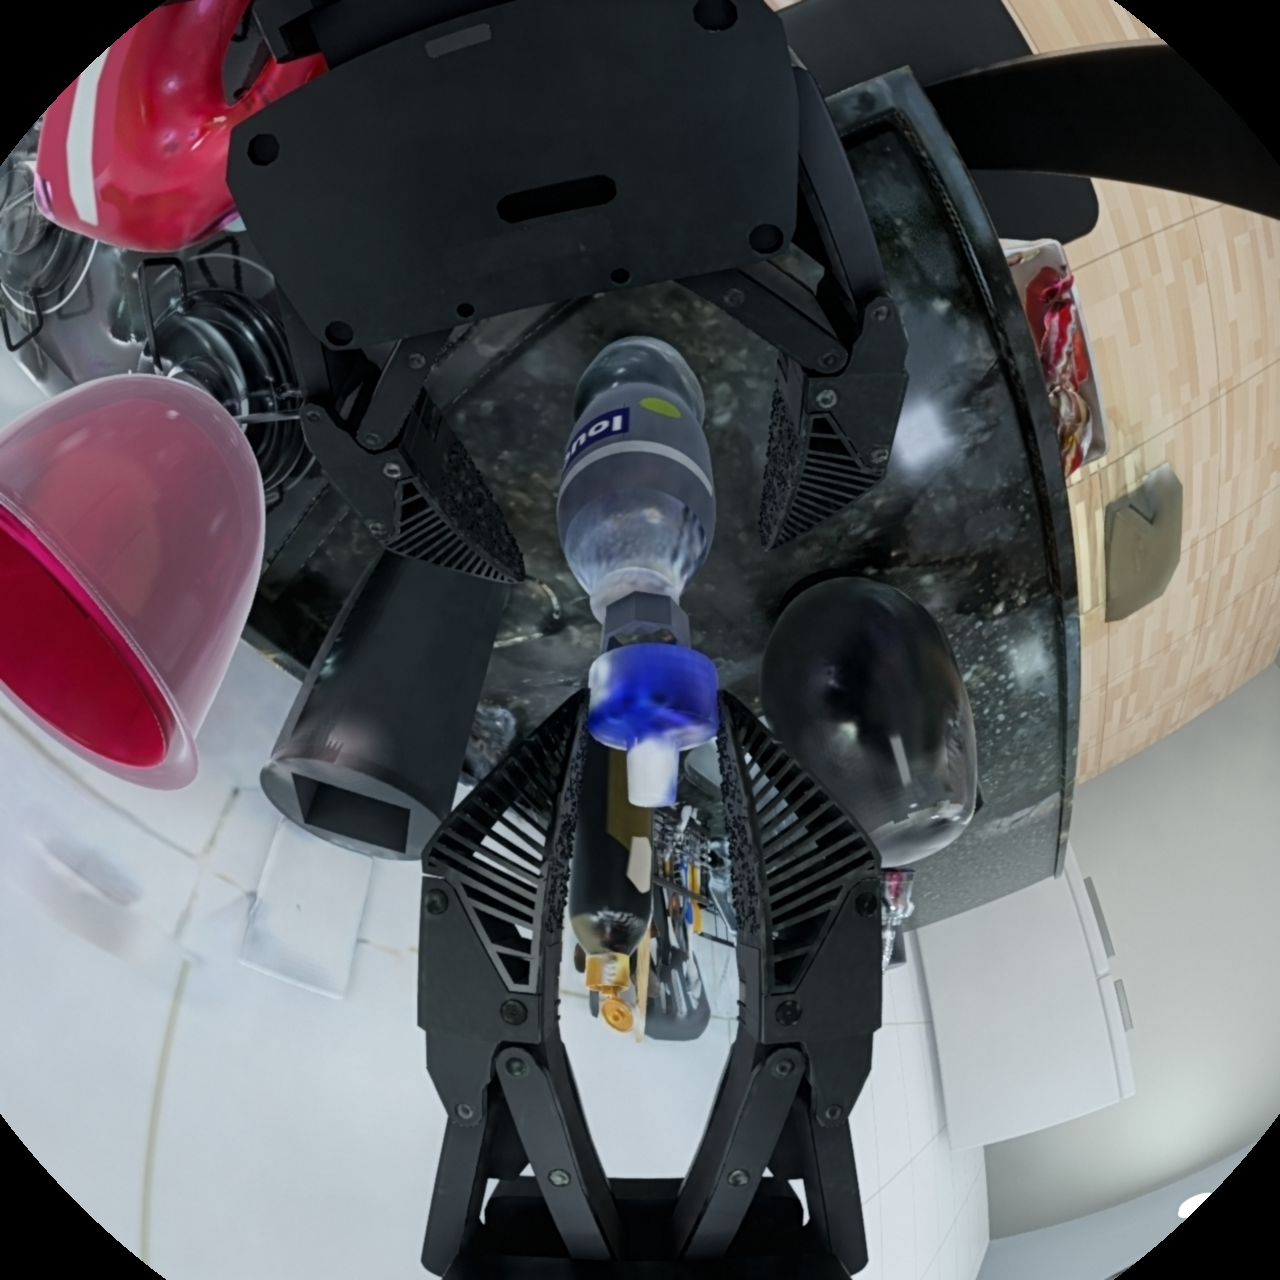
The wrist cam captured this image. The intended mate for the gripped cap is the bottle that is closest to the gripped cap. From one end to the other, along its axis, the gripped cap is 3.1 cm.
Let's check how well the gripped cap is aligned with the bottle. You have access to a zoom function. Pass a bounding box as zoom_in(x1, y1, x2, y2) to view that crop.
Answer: zoom_in(540, 480, 870, 810)
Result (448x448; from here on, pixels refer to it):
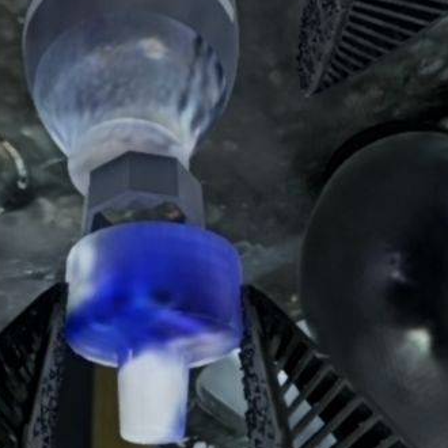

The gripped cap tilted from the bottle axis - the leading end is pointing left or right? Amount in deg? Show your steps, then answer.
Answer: Leading end at (154,262)
30 mm back along its center line: (152,432)
If it were straight, that would be at (156,411)
The difference has a component of 3.6 px left
At about 6.56 px/mm, that's 3.6 / 6.56 = 0.5 mm
Its rear end leans asin(0.5 / 30) = 1° that way, so its leading end points right
Final answer: 1° right

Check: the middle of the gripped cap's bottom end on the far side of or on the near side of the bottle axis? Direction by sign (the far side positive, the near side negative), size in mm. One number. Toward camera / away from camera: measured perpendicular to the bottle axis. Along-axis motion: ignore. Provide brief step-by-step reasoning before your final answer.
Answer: Leading end at (154,262), bottle at (141,236)
Gap along the axis ≈ 14.4 mm
Pushed straight on, it lands at (153,205)
Its miss has a component of 31.1 px to the near side
Scale that way ≈ 3.75 px/mm
Offset = 31.1 / 3.75 = 8.3 mm
Final answer: -8.3

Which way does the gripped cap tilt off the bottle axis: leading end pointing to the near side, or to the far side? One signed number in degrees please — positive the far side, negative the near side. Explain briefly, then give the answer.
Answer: If it were straight, the gripped cap would be seen about 48° from end-on
It's seen about 64° from end-on
Its rear end leans 64 - 48 = 16° to the far side, so its leading end points to the near side
Final answer: -16

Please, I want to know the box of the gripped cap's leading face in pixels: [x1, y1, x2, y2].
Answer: [67, 219, 240, 296]

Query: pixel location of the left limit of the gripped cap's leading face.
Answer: (67,261)

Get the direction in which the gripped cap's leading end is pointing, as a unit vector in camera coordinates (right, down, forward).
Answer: [0.02, -0.87, 0.50]

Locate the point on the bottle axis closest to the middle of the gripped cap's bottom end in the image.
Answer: (141,293)

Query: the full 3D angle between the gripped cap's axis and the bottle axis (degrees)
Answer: 16
